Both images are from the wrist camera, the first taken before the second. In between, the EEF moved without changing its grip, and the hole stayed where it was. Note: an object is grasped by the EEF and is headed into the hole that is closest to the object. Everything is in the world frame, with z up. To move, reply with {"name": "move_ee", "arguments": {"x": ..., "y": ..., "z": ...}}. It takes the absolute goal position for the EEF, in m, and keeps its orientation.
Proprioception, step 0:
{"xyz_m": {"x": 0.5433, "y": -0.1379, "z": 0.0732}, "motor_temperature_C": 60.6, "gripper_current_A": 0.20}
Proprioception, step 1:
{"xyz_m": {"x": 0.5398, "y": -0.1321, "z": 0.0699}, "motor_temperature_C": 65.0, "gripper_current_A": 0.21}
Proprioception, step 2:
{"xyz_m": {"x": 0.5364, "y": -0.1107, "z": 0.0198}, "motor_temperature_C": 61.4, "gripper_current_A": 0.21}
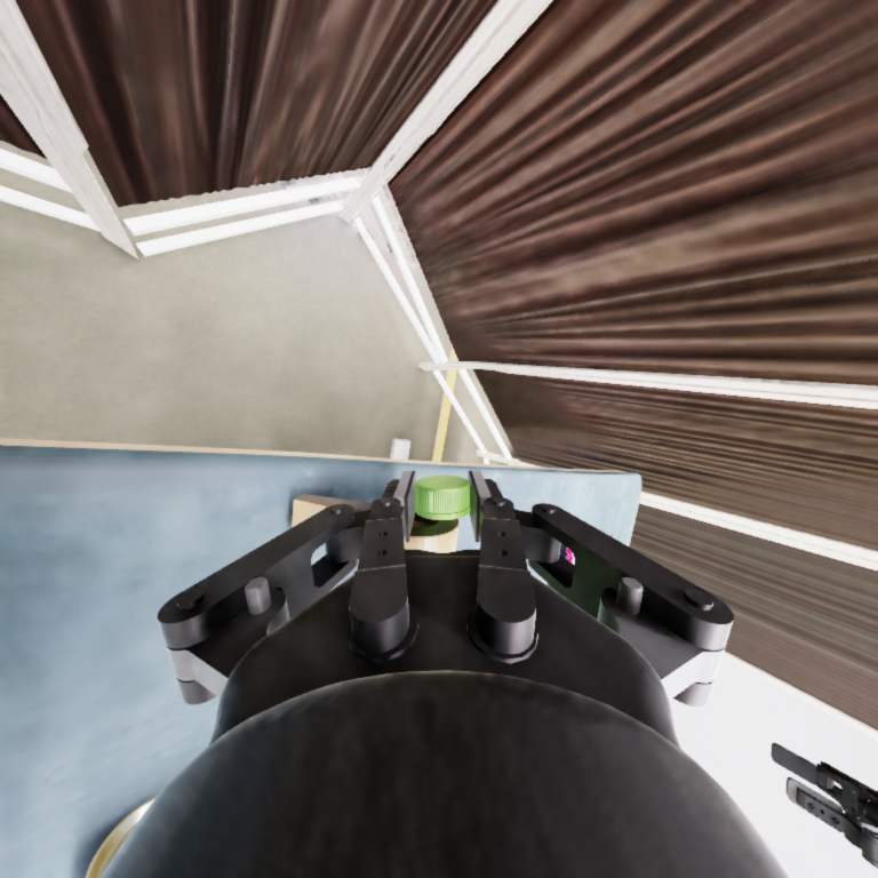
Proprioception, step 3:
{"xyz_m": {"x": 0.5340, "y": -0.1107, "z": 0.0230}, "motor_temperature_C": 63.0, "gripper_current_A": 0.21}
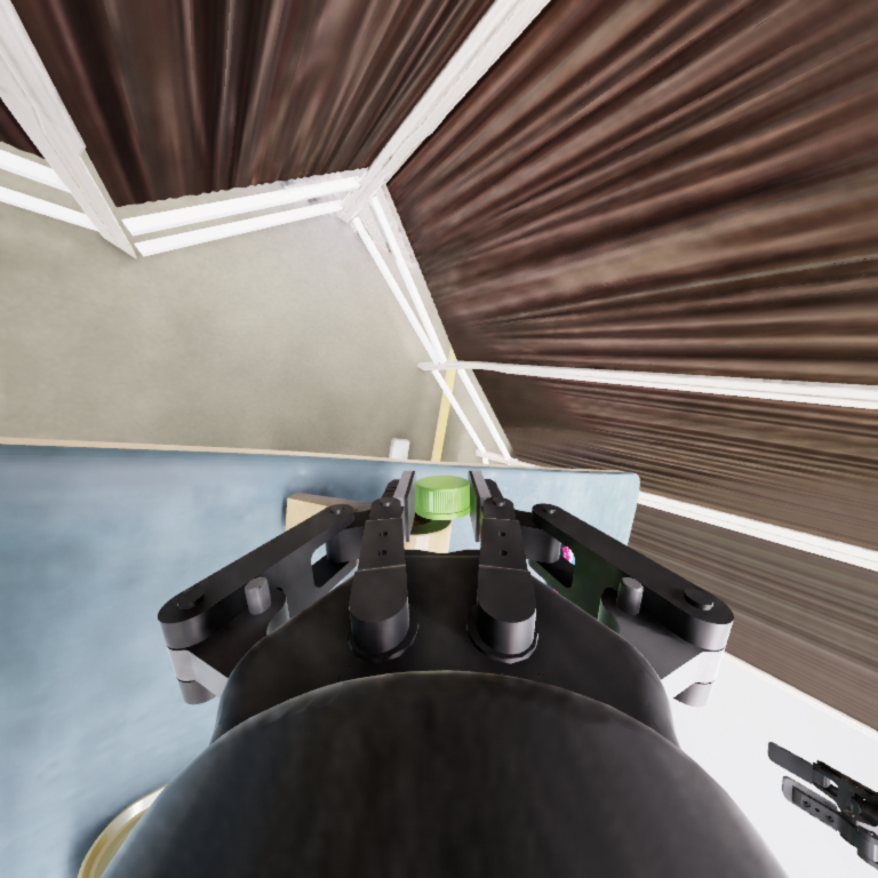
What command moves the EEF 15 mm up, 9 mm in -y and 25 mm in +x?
{"name": "move_ee", "arguments": {"x": 0.5590, "y": -0.1197, "z": 0.0380}}
